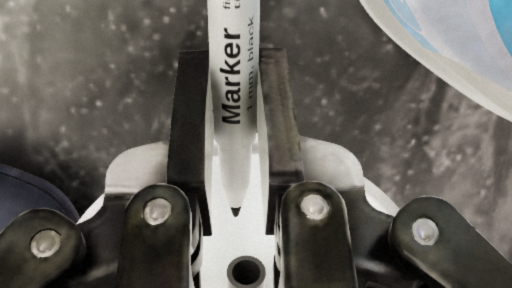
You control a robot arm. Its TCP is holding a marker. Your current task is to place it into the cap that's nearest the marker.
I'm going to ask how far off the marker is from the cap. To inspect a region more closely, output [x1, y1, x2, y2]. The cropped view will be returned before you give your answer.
[120, 118, 290, 288]
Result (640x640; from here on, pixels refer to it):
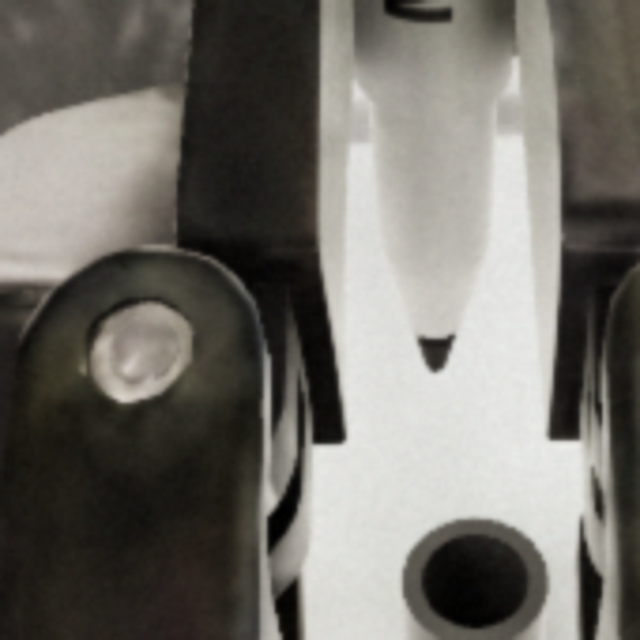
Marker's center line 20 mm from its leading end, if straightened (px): (436, 201)
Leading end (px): (436, 368)
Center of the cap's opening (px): (475, 580)
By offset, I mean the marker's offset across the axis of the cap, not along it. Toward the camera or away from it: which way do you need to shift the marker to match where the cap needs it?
Toward
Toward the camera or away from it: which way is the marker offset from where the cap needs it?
Away
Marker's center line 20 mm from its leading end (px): (434, 205)
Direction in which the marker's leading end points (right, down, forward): [-0.02, 0.68, 0.74]
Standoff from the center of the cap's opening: 28.3 mm
